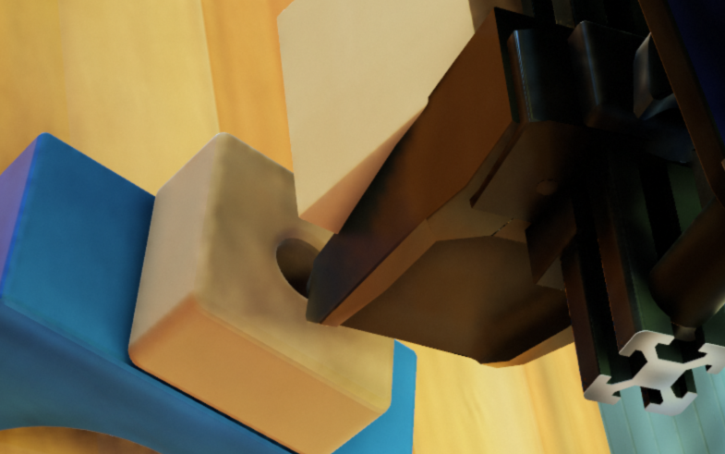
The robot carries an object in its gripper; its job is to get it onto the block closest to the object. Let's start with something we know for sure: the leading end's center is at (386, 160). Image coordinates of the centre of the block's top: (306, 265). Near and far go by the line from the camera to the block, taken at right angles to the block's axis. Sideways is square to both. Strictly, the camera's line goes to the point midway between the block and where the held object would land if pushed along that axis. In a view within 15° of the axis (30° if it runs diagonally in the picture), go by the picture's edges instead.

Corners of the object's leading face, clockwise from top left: (275, 16), (462, 111), (496, 304), (297, 218)
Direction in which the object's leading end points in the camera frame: [-0.67, 0.51, 0.54]
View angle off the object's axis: 58°
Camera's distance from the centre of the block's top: 23.7 cm
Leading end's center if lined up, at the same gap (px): (414, 173)
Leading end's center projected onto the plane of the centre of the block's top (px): (277, 255)

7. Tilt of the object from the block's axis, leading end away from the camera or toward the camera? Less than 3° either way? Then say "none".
none

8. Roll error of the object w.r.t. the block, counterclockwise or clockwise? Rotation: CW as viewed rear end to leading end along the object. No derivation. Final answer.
Counterclockwise

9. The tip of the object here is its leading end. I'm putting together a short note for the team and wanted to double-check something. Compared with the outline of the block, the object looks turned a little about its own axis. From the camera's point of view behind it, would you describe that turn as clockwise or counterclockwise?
Counterclockwise

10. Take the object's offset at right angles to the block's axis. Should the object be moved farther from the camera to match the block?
Yes

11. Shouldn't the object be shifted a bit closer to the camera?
No

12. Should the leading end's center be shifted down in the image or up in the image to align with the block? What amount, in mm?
3.2 mm down

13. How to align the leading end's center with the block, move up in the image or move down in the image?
Down
